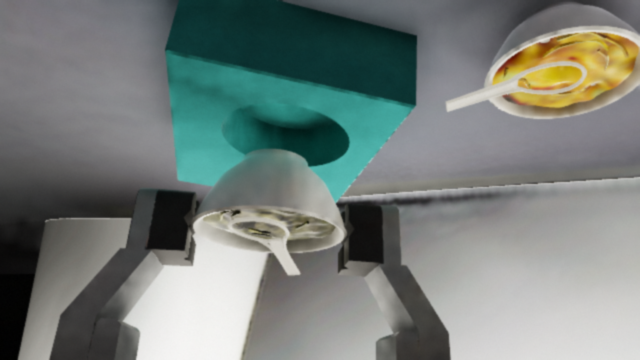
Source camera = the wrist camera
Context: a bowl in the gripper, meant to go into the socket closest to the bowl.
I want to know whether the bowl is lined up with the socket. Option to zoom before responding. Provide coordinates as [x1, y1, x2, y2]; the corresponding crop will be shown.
[120, 10, 420, 310]
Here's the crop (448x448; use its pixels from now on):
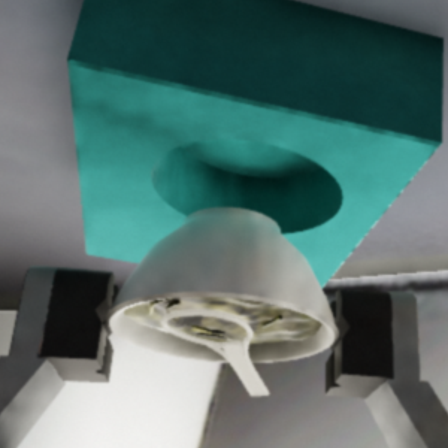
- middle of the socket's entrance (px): (247, 192)
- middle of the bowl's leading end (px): (231, 229)
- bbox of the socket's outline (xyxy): [151, 139, 342, 234]
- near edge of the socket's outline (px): (255, 141)
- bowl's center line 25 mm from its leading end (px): (222, 351)
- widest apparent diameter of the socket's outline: 194 px
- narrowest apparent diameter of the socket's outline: 92 px
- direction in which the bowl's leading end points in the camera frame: [0.03, -0.92, 0.40]
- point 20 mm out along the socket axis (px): (235, 276)
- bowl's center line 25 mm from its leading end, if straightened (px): (214, 350)
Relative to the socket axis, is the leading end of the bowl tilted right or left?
left
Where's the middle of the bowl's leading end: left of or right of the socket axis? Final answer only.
left
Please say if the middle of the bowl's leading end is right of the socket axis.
no
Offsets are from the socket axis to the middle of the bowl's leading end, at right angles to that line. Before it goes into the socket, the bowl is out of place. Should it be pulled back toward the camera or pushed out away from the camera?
Pushed out
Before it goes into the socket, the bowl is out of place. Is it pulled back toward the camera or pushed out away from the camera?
Pulled back
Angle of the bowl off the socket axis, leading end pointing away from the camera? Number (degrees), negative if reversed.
0.0
